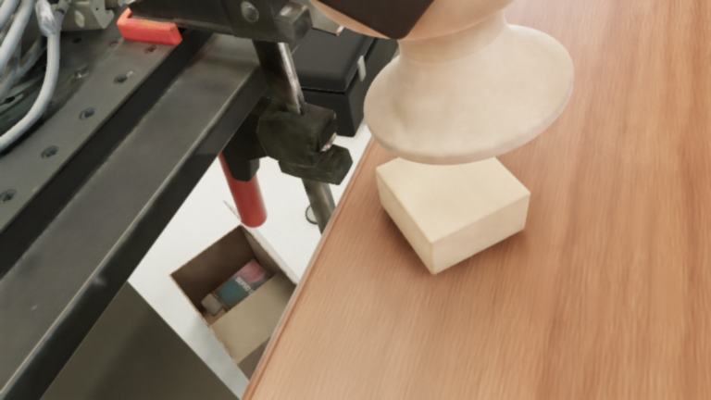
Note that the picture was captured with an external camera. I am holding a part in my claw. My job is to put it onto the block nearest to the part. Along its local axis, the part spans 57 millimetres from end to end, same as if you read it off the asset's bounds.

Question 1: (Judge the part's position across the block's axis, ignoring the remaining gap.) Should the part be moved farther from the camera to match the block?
Yes
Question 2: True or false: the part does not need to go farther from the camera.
False
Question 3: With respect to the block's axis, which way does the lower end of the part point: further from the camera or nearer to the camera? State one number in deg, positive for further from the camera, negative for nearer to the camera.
-2
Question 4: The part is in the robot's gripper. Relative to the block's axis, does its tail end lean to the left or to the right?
left
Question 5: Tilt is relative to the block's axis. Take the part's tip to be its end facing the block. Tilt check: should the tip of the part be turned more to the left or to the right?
left
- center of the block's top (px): [449, 179]
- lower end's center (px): [464, 96]
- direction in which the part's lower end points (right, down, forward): [0.32, 0.66, 0.68]
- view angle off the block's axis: 42°
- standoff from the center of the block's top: 29.7 mm
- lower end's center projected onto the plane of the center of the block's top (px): [462, 191]
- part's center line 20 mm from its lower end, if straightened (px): [466, 7]
